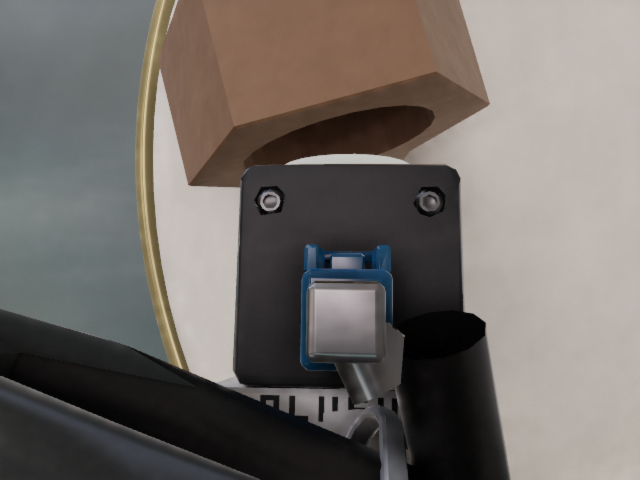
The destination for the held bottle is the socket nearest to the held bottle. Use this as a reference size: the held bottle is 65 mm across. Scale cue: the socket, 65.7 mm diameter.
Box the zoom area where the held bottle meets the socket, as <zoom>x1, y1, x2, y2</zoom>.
<zoom>120, 0, 470, 350</zoom>
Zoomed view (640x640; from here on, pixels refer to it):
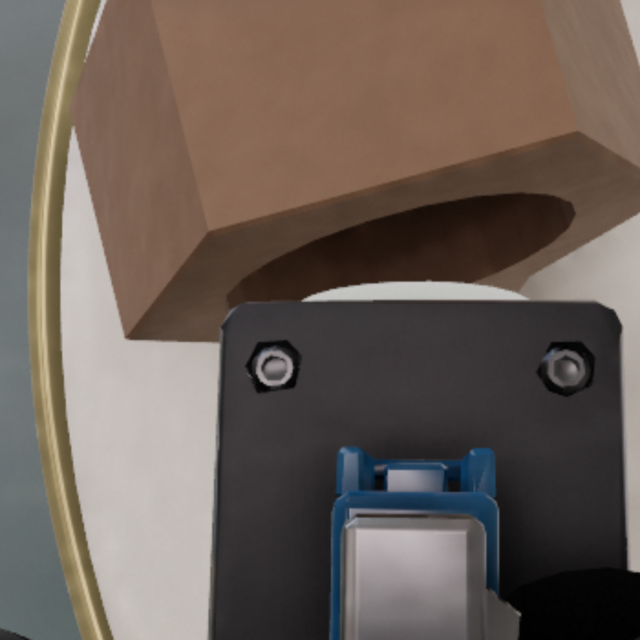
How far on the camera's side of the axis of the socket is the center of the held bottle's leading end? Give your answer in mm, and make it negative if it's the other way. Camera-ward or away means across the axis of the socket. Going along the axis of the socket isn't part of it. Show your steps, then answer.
Leading end at (413, 310), socket at (399, 268)
Gap along the axis ≈ 6.1 mm
Pushed straight in, it lands at (405, 280)
Its miss has a component of 13.4 px away from the camera
Scale that way ≈ 1.26 px/mm
Offset = 13.4 / 1.26 = 10.6 mm
Answer: -10.6
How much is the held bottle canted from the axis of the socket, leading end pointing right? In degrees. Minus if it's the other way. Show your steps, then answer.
Leading end at (413, 310)
10 mm back along its center line: (413, 361)
If it were straight, that would be at (426, 359)
The difference has a component of 12.9 px left
At about 5.17 px/mm, that's 12.9 / 5.17 = 2.5 mm
Its rear end leans asin(2.5 / 10) = 14° that way, so its leading end points right
Answer: 14
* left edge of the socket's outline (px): (228, 316)
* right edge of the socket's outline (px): (575, 218)
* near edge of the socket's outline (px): (384, 215)
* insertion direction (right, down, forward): [-0.25, -0.96, 0.08]
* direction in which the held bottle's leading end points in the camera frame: [0.00, -1.00, 0.08]
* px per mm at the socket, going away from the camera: 1.3
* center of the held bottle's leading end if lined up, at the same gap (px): (407, 299)
